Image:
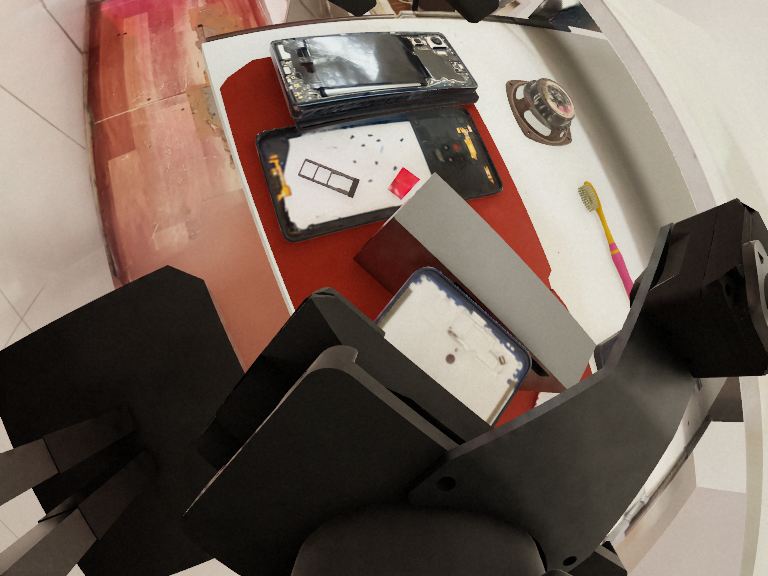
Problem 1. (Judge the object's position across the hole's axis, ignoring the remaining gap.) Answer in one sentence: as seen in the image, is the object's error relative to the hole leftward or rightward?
Its error is leftward.
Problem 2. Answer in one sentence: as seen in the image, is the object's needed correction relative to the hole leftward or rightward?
Its needed correction is rightward.
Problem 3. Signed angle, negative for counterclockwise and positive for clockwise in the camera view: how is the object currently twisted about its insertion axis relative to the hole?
-4°
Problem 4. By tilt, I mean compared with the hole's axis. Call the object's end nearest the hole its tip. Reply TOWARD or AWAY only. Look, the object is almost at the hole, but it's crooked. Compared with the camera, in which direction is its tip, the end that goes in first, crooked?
TOWARD
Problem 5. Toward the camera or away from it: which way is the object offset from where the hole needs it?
Toward
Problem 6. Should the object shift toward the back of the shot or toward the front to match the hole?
Toward the back
